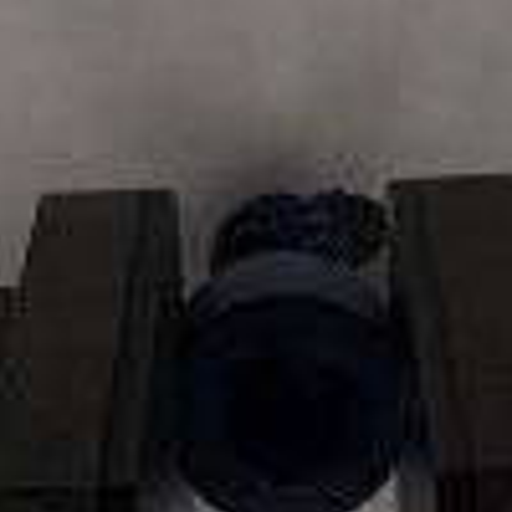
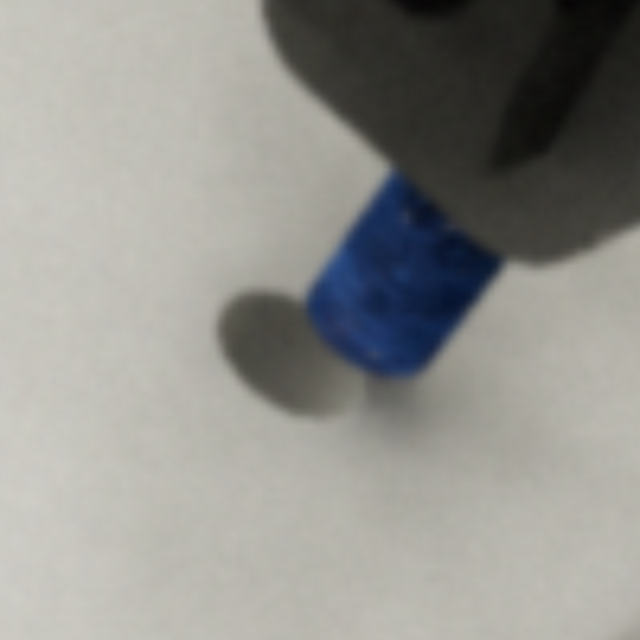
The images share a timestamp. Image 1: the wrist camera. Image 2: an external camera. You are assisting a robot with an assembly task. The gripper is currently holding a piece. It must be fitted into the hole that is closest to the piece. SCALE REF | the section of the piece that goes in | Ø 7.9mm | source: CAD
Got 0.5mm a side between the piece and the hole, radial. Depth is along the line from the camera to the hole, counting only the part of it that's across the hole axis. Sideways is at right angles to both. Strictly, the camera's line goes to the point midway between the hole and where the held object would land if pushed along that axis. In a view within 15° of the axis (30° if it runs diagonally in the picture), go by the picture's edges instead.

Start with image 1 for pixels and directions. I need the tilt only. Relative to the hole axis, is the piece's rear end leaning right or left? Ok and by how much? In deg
0.6° right
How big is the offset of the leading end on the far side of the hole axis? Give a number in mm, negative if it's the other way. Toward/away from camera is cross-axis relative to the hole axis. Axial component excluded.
-1.6
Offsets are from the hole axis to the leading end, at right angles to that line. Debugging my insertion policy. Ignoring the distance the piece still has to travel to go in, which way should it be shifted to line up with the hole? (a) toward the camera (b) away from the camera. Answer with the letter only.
b
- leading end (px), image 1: x=279, y=255
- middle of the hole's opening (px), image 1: x=336, y=266
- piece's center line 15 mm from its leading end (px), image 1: x=283, y=334
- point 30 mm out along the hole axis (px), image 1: x=350, y=437
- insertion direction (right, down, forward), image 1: [-0.03, -0.18, 0.98]
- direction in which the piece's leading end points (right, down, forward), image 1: [-0.04, -0.18, 0.98]
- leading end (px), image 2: x=368, y=326
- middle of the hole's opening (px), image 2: x=292, y=352
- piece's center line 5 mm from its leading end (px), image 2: x=410, y=269
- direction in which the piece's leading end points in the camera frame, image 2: [-0.37, 0.70, 0.61]
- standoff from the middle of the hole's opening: 2.6 mm
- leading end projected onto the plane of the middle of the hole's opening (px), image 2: x=347, y=356
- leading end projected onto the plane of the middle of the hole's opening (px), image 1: x=278, y=243
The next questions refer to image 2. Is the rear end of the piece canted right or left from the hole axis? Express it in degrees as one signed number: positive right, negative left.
-0.4
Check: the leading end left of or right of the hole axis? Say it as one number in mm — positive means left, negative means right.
-2.6
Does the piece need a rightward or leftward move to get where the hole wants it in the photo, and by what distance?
Leftward, 2.6 mm
